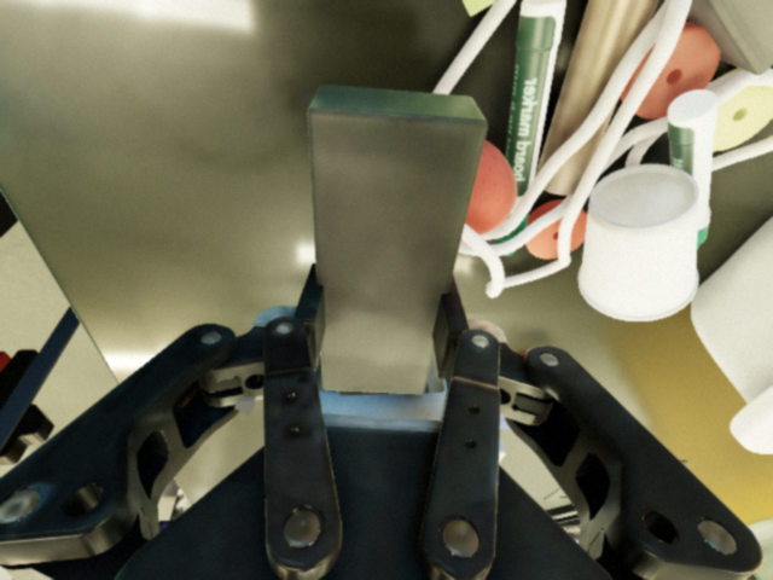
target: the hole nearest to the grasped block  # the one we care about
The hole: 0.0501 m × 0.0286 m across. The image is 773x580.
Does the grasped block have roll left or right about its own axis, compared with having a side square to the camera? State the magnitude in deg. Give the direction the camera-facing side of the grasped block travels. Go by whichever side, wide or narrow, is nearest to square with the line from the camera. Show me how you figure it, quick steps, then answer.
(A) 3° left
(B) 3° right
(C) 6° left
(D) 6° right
Across its leading end, its midline runs from (325,368) to (422,373)
Square to the camera, that would run from (325,366) to (422,375)
So it's rolled about 3° right
Final answer: B

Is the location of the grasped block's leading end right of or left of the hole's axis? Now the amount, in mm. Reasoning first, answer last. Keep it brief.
Leading end at (374,371), hole at (390,367)
Gap along the axis ≈ 1.3 mm
Pushed straight in, it lands at (374,372)
Its miss has a component of 15.4 px left
Scale that way ≈ 2.05 px/mm
Offset = 15.4 / 2.05 = 7.5 mm
Final answer: left, 7.5 mm

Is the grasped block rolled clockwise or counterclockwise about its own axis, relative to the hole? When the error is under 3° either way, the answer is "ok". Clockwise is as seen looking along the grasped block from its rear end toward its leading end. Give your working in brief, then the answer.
Across its leading end, its midline runs from (325,368) to (422,373)
Matched to the hole, that would run from (325,372) to (422,370)
So it's rolled about 5° clockwise
Final answer: clockwise

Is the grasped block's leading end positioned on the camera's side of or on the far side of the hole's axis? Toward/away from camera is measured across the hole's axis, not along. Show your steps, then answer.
Leading end at (374,371), hole at (390,367)
Gap along the axis ≈ 1.3 mm
Pushed straight in, it lands at (374,372)
Its miss has a component of 6.5 px towards the camera
Scale that way ≈ 1.75 px/mm
Offset = 6.5 / 1.75 = 3.7 mm
Final answer: camera's side
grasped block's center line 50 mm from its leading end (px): (381,293)
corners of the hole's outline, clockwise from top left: (339,345), (435,343), (445,392), (338,395)
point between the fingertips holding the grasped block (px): (381,288)
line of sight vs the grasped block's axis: 37°
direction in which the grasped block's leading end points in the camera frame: [-0.08, 0.76, 0.65]
